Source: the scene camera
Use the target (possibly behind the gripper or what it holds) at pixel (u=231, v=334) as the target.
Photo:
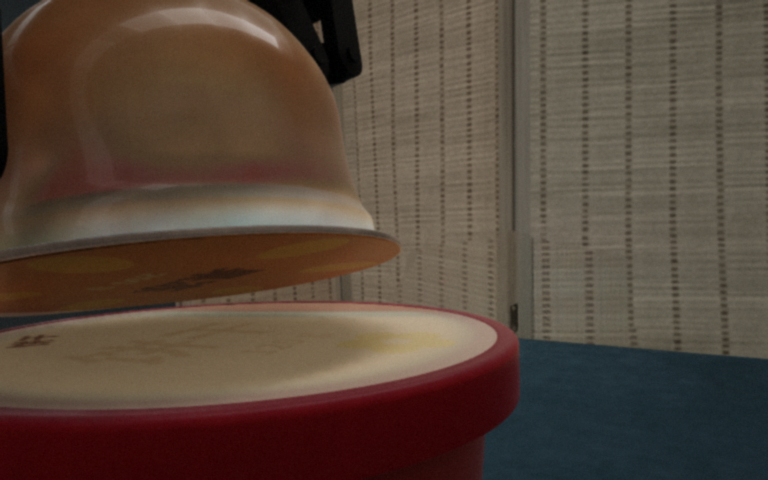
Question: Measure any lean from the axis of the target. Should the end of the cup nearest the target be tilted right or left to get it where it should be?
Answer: left
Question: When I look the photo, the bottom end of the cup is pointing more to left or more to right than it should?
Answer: right
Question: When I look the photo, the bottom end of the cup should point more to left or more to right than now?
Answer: left
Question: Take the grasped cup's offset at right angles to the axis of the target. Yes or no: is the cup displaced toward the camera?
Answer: Yes
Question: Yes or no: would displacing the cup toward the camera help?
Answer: No
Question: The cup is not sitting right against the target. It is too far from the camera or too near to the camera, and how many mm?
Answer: Too near to the camera, by 4 mm.
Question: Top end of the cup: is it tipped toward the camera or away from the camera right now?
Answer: away
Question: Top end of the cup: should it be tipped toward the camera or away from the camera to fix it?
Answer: toward
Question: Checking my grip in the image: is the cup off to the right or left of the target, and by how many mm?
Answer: Left, 13 mm
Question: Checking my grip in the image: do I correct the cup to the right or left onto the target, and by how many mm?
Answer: Right, 13 mm
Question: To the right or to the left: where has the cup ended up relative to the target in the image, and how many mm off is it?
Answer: To the left, 13 mm
